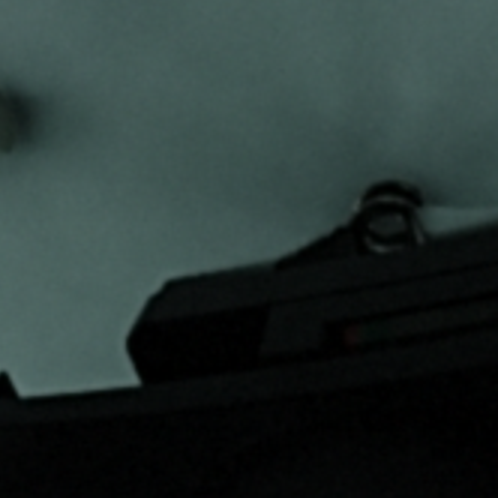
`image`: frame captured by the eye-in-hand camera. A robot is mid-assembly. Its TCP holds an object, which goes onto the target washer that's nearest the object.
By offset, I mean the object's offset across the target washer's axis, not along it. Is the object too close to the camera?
Yes.
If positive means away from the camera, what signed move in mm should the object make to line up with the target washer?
+3.5 mm
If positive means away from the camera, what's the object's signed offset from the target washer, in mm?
-3.5 mm
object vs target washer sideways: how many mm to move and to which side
1.8 mm, right
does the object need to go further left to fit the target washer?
no
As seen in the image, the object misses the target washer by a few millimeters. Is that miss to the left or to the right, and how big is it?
To the left, 1.8 mm
